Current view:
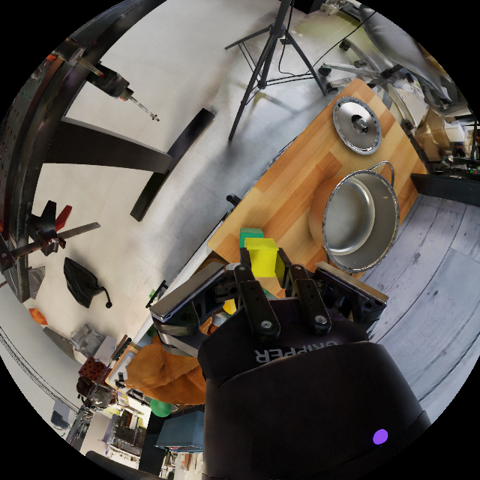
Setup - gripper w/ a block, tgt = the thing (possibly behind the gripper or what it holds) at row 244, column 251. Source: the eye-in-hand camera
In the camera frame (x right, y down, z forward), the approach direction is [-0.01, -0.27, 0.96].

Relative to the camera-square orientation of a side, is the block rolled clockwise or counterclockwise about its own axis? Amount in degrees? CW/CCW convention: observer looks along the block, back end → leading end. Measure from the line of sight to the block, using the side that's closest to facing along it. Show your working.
Across its leading end, its midline runs from (244, 250) to (271, 251)
Square to the camera, that would run from (244, 254) to (271, 246)
So it's rolled about 20° clockwise
Answer: clockwise, 20°
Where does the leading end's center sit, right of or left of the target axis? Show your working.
Leading end at (257, 250), target at (251, 244)
Gap along the axis ≈ 36.2 mm
Pushed straight on, it lands at (254, 241)
Its miss has a component of 4.3 px right
Scale that way ≈ 0.81 px/mm
Offset = 4.3 / 0.81 = 5.3 mm
Answer: right
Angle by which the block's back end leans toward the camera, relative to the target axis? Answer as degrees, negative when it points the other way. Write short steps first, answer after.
If it were straight, the block would be seen about 20° from end-on
It's seen about 26° from end-on
Its back end leans 26 - 20 = 6° away from the camera, so its leading end points toward the camera
Answer: -6
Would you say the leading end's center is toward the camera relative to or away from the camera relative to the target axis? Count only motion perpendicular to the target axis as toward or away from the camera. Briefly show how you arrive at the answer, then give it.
Leading end at (257, 250), target at (251, 244)
Gap along the axis ≈ 36.2 mm
Pushed straight on, it lands at (254, 241)
Its miss has a component of 2.3 px toward the camera
Scale that way ≈ 0.77 px/mm
Offset = 2.3 / 0.77 = 3.0 mm
Answer: toward
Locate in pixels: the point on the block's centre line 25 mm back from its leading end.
(261, 261)
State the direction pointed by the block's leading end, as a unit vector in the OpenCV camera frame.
[-0.04, -0.36, 0.93]
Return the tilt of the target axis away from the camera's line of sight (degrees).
18°
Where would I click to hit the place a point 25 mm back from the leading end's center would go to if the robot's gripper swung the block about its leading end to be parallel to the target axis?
(260, 259)
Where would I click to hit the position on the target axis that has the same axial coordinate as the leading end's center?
(253, 254)
